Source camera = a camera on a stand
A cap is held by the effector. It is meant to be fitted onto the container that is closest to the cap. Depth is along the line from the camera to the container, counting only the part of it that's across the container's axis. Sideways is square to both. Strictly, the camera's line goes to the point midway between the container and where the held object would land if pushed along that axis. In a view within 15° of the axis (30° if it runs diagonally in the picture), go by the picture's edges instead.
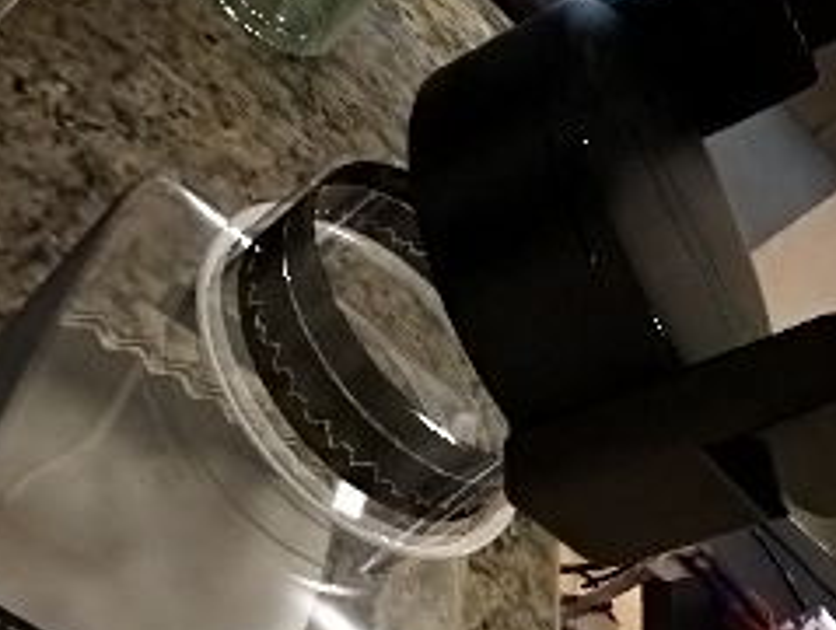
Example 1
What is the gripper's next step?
Tilt the cap's tail end 14° toward the top of the picture and 2° nearer to the camera, pivoting on its leading end. Move the cap 3.9 mm toward the top of the picture and 2.5 mm further from the camera. Then guide it straight on.
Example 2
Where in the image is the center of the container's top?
(456,304)
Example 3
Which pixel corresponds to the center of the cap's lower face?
(539,278)
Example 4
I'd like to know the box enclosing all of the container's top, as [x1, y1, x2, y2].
[305, 152, 584, 471]
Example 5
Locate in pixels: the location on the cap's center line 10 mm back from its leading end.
(612,246)
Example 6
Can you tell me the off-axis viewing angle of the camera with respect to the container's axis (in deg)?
61
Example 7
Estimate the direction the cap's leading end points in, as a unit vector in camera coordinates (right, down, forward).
[-0.83, 0.34, 0.45]
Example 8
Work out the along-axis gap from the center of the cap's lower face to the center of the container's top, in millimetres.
12.7
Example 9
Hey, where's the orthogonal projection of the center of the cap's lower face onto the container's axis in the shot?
(526,247)
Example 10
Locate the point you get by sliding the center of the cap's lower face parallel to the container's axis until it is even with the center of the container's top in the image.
(468,334)
